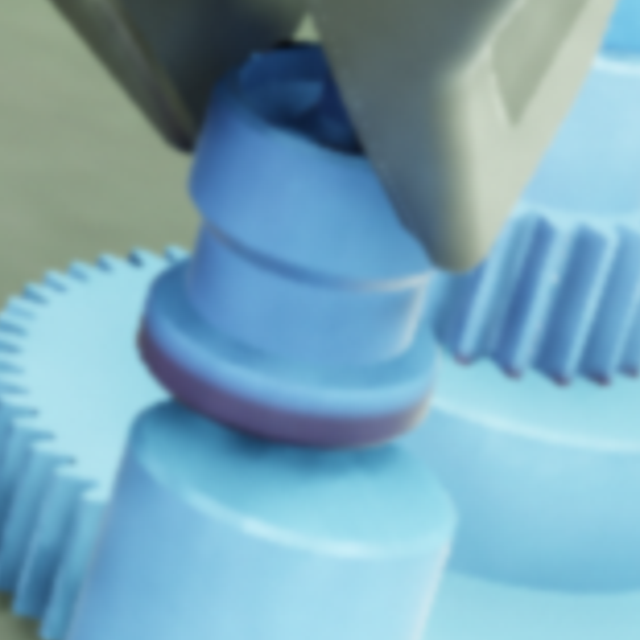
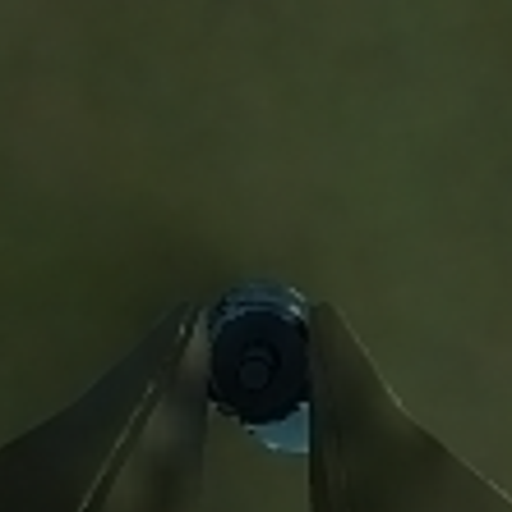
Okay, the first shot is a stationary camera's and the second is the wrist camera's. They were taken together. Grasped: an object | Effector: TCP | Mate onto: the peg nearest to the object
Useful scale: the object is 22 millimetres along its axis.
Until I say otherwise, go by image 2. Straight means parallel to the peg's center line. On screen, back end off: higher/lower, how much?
Lower, 4°
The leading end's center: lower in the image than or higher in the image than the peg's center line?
higher
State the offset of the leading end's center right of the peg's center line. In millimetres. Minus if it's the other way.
-4.0
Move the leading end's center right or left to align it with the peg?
right
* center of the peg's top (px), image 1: [296, 465]
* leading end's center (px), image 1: [280, 378]
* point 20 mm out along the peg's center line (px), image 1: [417, 84]
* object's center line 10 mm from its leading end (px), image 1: [328, 195]
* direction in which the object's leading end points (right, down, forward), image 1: [-0.21, 0.88, 0.43]
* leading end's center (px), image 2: [263, 342]
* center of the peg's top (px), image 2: [297, 383]
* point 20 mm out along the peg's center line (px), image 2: [297, 402]
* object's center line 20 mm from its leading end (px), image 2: [255, 370]
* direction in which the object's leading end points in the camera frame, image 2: [0.06, 0.09, 0.99]
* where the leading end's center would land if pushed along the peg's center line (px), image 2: [263, 341]
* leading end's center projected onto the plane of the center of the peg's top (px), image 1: [271, 407]
